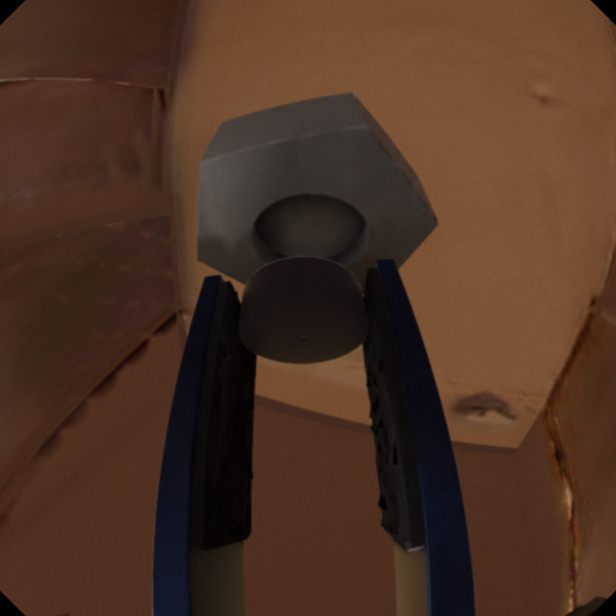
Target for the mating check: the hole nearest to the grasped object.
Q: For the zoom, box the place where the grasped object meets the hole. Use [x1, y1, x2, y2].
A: [210, 160, 440, 390]
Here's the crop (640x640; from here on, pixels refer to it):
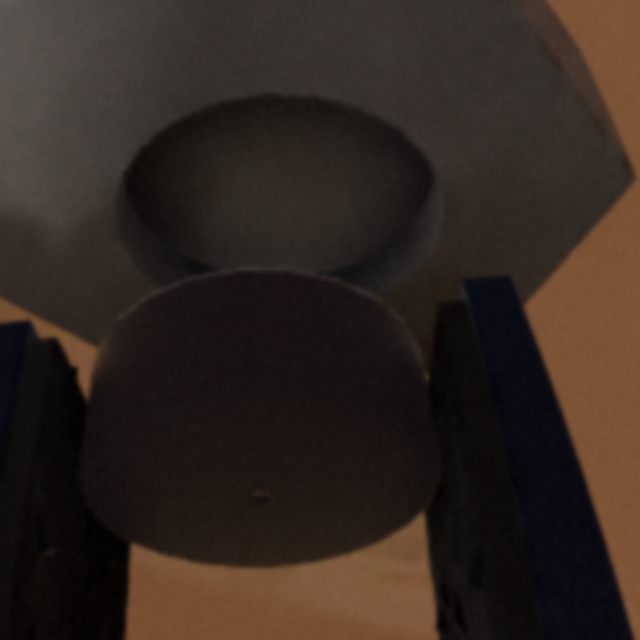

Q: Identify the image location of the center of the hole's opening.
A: (279, 224)

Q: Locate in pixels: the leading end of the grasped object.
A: (258, 383)

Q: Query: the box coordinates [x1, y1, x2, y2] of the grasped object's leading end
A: [92, 265, 422, 468]

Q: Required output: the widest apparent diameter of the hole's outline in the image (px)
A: 330 px

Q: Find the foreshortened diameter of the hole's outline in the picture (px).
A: 227 px

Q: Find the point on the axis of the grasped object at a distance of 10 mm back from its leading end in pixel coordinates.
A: (260, 486)

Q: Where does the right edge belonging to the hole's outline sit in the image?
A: (442, 227)

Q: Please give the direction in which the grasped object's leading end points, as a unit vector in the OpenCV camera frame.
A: [-0.03, -0.82, 0.57]

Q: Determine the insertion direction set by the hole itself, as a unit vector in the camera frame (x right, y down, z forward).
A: [0.00, -0.87, 0.50]

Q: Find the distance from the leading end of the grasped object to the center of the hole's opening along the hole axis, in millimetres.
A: 18 mm

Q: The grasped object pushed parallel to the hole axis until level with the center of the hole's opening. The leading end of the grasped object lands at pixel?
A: (259, 223)

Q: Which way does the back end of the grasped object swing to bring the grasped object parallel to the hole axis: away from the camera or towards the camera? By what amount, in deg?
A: Away, 5 degrees

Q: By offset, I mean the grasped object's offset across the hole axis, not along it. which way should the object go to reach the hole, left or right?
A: right

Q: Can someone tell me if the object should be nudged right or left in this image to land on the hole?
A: It should be nudged right.
